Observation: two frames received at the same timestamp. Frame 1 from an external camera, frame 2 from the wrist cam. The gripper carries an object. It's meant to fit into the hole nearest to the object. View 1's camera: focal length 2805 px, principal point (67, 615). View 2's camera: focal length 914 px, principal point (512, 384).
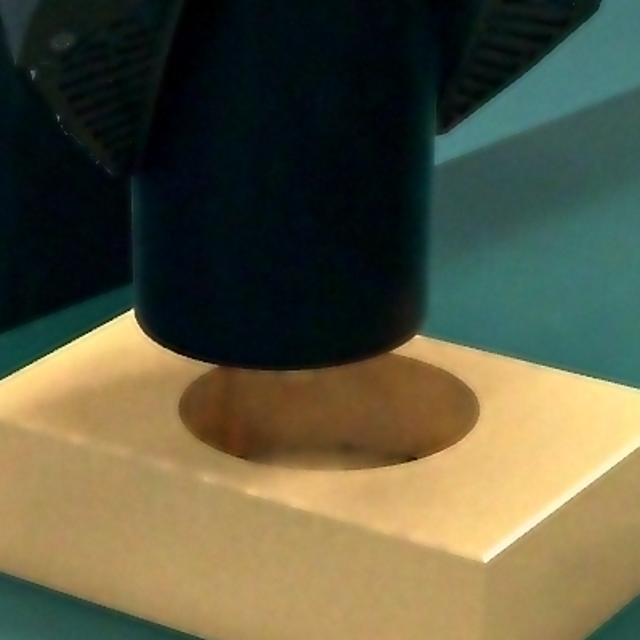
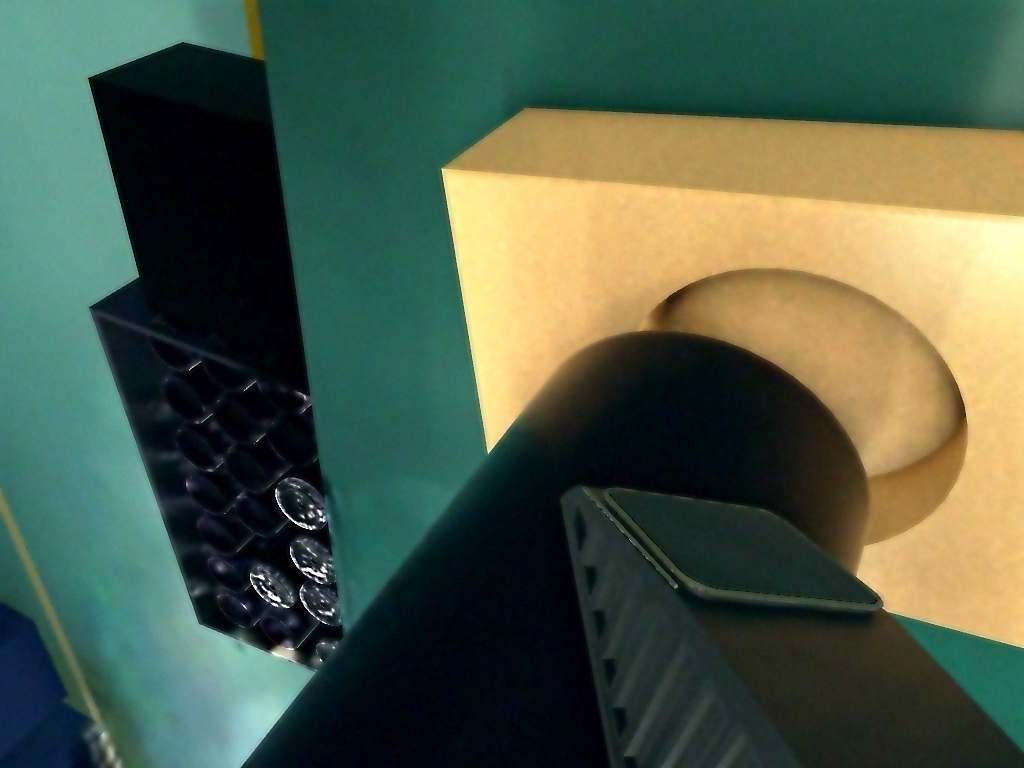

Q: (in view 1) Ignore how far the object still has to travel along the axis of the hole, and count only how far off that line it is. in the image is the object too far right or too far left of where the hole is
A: too far left

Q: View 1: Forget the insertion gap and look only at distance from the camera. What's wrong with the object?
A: Too far from the camera.
